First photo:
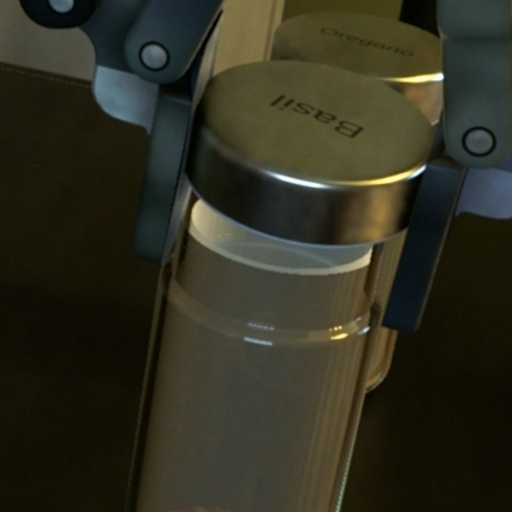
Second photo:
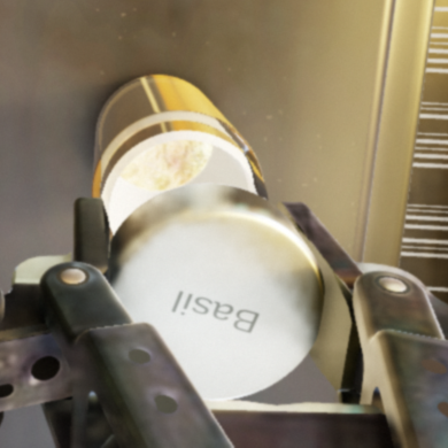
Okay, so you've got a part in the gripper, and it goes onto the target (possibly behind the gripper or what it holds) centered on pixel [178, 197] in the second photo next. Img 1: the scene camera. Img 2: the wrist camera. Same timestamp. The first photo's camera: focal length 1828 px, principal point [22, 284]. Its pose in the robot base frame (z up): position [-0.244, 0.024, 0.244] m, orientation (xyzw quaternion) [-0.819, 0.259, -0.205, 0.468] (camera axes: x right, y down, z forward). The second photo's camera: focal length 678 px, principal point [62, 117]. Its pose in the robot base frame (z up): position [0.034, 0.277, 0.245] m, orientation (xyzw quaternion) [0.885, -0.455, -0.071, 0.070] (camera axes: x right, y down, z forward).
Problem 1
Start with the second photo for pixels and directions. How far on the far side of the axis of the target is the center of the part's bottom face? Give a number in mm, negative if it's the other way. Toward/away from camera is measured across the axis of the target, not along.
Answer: 10.0

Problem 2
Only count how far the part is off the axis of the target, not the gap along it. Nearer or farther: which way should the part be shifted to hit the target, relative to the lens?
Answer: Nearer

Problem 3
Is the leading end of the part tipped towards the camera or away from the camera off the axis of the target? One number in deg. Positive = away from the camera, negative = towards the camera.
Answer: -7

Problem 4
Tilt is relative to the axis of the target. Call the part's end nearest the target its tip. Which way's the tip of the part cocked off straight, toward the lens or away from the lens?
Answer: Toward
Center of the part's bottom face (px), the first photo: [301, 181]
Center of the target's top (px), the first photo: [272, 280]
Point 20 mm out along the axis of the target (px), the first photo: [289, 188]
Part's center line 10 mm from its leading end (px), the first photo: [312, 135]
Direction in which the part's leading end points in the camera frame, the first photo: [-0.10, 0.81, 0.58]
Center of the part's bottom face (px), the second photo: [202, 276]
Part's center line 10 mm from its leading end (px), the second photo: [211, 301]
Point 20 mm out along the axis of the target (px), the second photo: [187, 224]
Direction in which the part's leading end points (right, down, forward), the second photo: [0.02, -0.29, 0.96]
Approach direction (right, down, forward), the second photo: [0.06, -0.19, 0.98]
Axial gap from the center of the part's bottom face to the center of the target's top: 26.2 mm
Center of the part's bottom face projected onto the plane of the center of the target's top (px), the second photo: [188, 233]
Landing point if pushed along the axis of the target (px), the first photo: [279, 305]

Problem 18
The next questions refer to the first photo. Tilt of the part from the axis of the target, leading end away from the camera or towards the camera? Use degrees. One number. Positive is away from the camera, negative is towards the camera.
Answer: 6

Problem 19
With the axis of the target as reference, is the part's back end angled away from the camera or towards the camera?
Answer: Towards
